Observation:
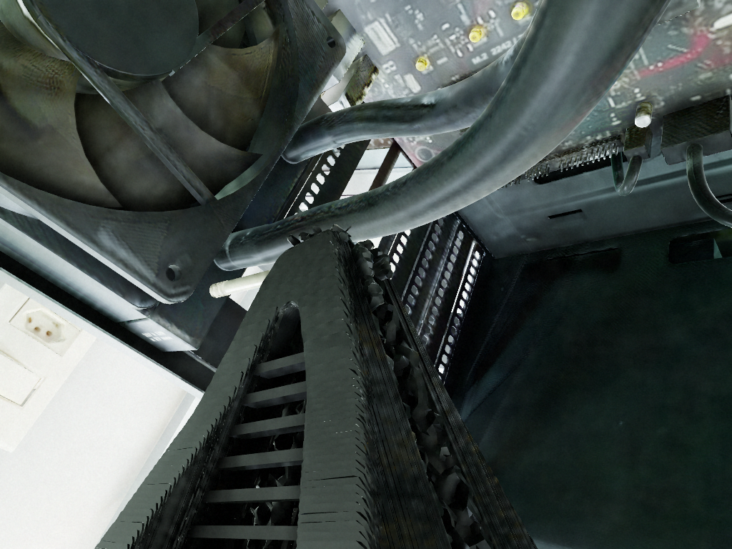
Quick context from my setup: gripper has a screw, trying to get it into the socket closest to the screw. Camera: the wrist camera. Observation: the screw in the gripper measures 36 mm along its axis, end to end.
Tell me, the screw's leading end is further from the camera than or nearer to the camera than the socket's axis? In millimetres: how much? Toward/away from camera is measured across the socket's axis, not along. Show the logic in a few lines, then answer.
Leading end at (214, 290), socket at (174, 273)
Gap along the axis ≈ 14.4 mm
Pushed straight in, it lands at (187, 297)
Its miss has a component of 6.4 px further from the camera
Scale that way ≈ 3.65 px/mm
Offset = 6.4 / 3.65 = 1.8 mm
=> 1.8 mm further

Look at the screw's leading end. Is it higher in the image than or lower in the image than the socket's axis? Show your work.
Leading end at (214, 290), socket at (174, 273)
Gap along the axis ≈ 14.4 mm
Pushed straight in, it lands at (187, 297)
Its miss has a component of 26.8 px toward the bottom of the picture
Scale that way ≈ 3.83 px/mm
Offset = 26.8 / 3.83 = 7.0 mm
=> lower
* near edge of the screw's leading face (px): (208, 292)
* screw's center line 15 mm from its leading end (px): (248, 282)
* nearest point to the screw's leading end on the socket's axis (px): (200, 264)
